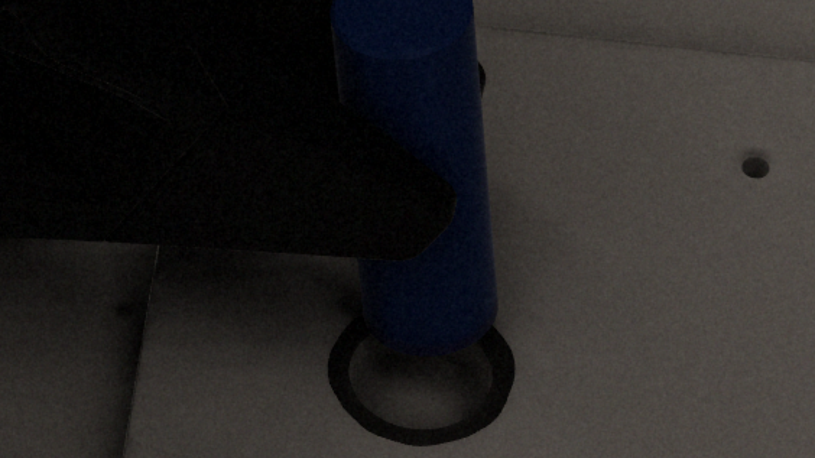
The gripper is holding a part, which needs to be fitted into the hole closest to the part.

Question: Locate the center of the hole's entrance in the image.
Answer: (420, 371)
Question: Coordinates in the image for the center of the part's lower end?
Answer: (430, 309)
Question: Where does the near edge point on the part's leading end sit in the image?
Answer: (425, 359)
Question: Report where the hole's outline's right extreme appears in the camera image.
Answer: (493, 377)
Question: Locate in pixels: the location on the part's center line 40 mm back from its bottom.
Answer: (407, 66)
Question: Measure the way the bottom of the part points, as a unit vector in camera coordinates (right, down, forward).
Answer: [0.08, 0.69, 0.72]
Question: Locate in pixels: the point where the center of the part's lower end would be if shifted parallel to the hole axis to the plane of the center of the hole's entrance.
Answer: (429, 322)
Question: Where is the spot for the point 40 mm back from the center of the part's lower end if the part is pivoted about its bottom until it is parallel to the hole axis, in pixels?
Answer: (449, 93)
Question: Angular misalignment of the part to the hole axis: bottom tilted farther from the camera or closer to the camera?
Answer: closer
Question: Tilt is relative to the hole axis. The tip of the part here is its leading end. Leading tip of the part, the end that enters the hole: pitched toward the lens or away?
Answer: Toward the lens
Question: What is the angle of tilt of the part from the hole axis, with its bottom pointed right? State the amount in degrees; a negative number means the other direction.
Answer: 7
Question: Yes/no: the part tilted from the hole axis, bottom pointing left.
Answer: no
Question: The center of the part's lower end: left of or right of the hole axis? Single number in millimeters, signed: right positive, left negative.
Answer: 0.6
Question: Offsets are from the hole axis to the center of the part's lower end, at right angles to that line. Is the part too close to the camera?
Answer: No.
